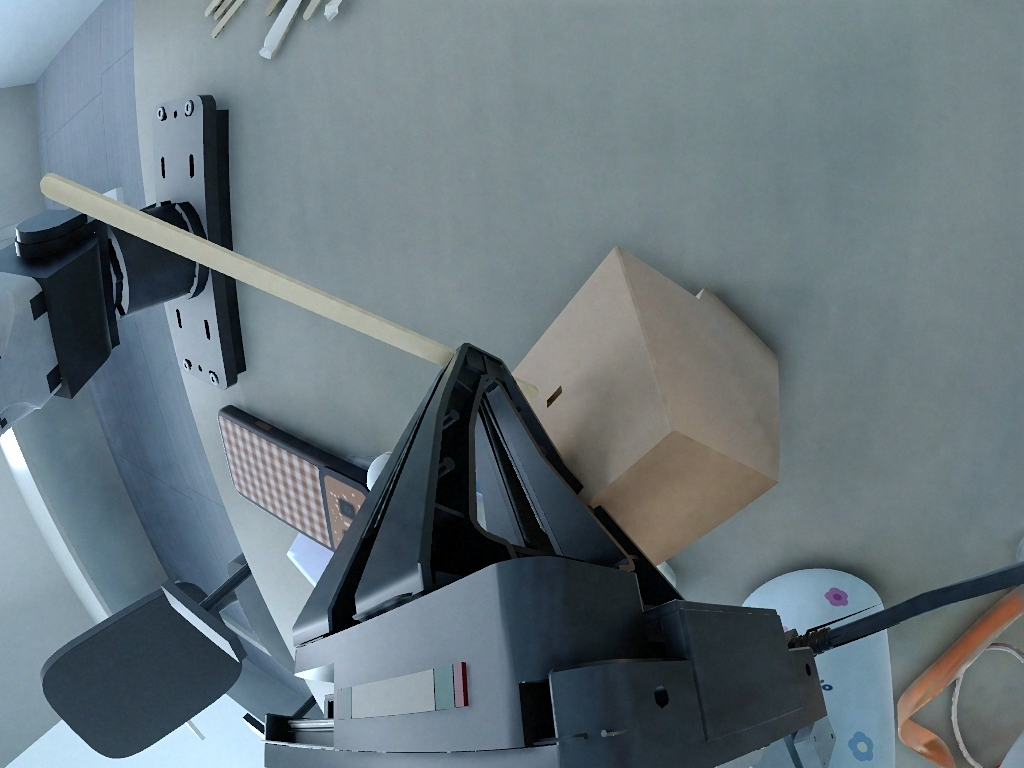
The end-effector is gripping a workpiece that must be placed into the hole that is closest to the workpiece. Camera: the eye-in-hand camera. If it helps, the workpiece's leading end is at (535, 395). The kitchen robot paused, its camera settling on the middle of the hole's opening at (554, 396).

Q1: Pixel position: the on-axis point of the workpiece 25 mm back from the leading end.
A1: (466, 366)

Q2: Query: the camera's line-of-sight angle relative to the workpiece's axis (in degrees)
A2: 52

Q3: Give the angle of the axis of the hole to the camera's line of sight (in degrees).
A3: 65

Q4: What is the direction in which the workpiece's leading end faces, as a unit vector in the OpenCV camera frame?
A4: [0.75, 0.33, 0.57]

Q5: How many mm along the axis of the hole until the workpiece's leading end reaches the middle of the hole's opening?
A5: 6 mm

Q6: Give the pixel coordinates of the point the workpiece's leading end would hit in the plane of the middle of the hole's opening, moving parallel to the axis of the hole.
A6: (551, 403)

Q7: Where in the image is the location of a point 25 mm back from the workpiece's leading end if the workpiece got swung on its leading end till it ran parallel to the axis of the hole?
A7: (459, 361)

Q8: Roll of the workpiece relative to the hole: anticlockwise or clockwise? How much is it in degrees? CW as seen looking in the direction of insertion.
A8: 4° clockwise

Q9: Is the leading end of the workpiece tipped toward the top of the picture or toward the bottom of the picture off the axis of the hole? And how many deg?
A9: 1° up

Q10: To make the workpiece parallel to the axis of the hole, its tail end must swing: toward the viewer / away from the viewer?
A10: Away

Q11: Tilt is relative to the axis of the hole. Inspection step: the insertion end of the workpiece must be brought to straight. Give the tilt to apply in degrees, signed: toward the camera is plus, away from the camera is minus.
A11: 15°

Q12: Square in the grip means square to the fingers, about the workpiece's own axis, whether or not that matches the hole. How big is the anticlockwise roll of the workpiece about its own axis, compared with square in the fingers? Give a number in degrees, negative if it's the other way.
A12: 0

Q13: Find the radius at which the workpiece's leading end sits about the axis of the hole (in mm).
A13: 2
